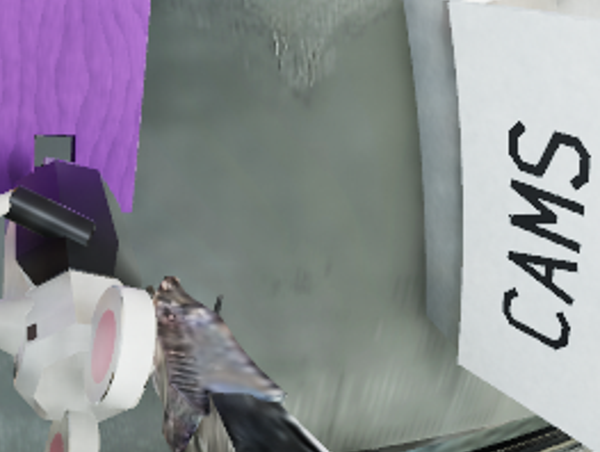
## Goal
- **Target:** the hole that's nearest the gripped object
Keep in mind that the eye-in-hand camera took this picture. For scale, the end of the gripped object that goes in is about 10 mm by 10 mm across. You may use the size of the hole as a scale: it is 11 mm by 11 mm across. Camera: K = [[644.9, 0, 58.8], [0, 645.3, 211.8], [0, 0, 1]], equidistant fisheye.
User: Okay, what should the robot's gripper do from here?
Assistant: Swing the gripped object's tail end 4 degrees to the near side, pivoting on its leading end. Turn it 12 degrees counterclockwise, as seen from its tail end. Shift the gripped object 1.5 mm to the near side. Then slide it straight in.

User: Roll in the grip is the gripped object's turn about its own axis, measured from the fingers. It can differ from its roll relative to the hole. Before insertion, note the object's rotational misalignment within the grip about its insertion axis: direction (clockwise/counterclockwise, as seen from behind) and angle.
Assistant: Clockwise, 12°

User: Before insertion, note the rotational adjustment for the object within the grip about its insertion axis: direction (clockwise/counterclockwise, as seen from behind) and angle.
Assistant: Counterclockwise, 12°

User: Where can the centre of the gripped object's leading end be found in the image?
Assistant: (56, 171)

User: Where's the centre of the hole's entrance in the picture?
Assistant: (53, 155)

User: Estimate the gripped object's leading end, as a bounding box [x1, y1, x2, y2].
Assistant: [38, 154, 74, 187]

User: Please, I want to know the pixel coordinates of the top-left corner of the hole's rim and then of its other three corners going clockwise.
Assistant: (34, 135), (75, 136), (72, 174), (33, 173)

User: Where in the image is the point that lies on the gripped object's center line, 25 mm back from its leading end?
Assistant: (62, 213)

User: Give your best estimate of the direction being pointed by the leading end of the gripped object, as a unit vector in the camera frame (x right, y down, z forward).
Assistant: [-0.06, -0.47, 0.88]

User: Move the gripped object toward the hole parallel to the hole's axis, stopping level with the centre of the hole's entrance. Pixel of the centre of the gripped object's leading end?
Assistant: (54, 159)

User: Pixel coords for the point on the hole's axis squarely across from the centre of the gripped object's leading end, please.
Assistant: (55, 165)
